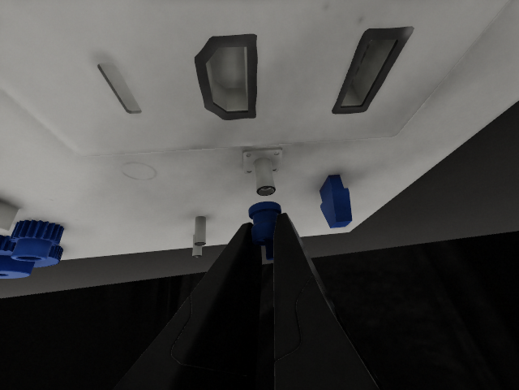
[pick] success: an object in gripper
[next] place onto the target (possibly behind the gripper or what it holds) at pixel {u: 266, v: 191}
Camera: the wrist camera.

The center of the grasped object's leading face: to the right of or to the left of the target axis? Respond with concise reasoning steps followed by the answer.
Leading end at (264, 208), target at (266, 191)
Gap along the axis ≈ 5.6 mm
Pushed straight on, it lands at (263, 196)
Its miss has a component of 3.9 px to the left
Scale that way ≈ 2.25 px/mm
Offset = 3.9 / 2.25 = 1.7 mm
Answer: left
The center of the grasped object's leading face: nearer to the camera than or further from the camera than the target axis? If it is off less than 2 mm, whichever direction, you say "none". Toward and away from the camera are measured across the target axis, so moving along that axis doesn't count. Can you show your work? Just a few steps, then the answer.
Leading end at (264, 208), target at (266, 191)
Gap along the axis ≈ 5.6 mm
Pushed straight on, it lands at (263, 196)
Its miss has a component of 4.6 px further from the camera
Scale that way ≈ 1.03 px/mm
Offset = 4.6 / 1.03 = 4.5 mm
Answer: further
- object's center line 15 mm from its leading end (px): (268, 241)
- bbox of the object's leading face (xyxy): [248, 200, 280, 214]
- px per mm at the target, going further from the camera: 1.1
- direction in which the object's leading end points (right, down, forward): [-0.10, -0.88, 0.46]
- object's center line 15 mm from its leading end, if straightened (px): (268, 241)
